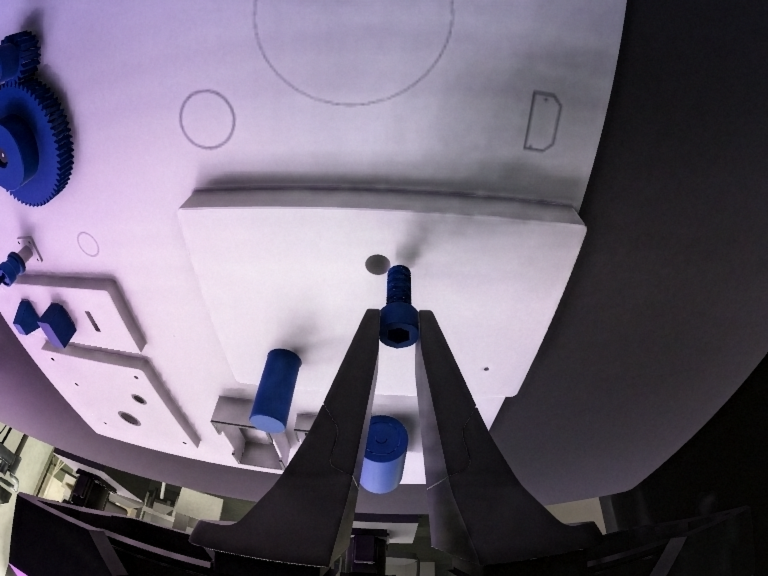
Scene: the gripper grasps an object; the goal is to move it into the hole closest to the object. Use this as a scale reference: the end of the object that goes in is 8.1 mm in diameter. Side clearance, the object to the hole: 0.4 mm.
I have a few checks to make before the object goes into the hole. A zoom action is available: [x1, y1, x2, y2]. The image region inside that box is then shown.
[330, 230, 460, 360]
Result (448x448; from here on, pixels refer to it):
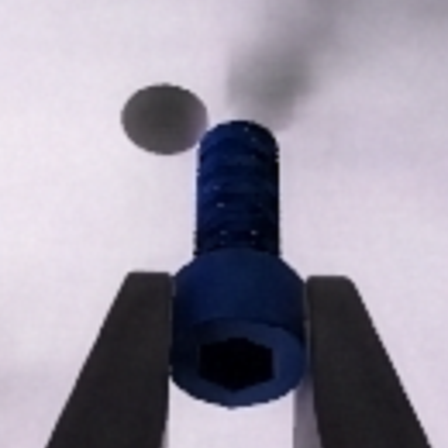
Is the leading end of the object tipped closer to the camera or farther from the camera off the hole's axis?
Closer
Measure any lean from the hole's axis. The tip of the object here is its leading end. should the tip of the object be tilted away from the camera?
yes
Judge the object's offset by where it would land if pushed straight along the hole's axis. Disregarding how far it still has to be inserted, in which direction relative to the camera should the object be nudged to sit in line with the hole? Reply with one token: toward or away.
away
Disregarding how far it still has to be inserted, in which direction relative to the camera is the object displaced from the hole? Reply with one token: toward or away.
toward
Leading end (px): (238, 147)
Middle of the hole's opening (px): (165, 120)
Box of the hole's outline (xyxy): [122, 85, 207, 154]
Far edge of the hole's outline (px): (164, 154)
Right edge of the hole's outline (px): (208, 122)
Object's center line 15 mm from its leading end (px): (237, 253)
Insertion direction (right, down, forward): [0.04, -0.64, 0.77]
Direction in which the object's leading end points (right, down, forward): [0.03, -0.69, 0.73]
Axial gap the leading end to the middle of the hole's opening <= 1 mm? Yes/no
No
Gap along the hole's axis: 4.9 mm
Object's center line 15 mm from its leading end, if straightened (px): (236, 246)
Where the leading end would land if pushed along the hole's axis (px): (238, 118)
